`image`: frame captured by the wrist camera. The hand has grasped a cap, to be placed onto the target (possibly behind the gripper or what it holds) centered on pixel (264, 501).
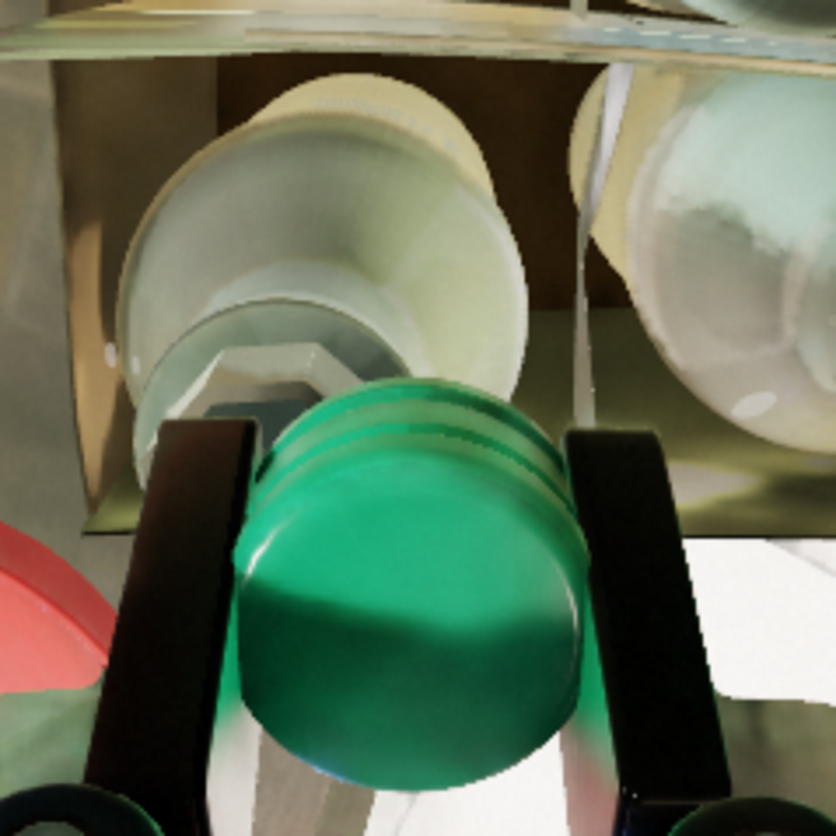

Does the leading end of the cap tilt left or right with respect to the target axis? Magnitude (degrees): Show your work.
Leading end at x=414, y=538
10 mm back along its center line: x=412, y=596
If it were straight, that would be at x=414, y=587
The difference has a component of 0.6 px left
At about 14.61 px/mm, that's 0.6 / 14.61 = 0.0 mm
Its rear end leans asin(0.0 / 10) = 0° that way
Answer: 0°
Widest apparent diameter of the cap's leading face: 343 px
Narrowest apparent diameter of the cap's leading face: 313 px
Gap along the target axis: 7.0 mm
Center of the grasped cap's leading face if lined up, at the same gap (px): x=256, y=531
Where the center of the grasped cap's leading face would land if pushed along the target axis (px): x=414, y=507
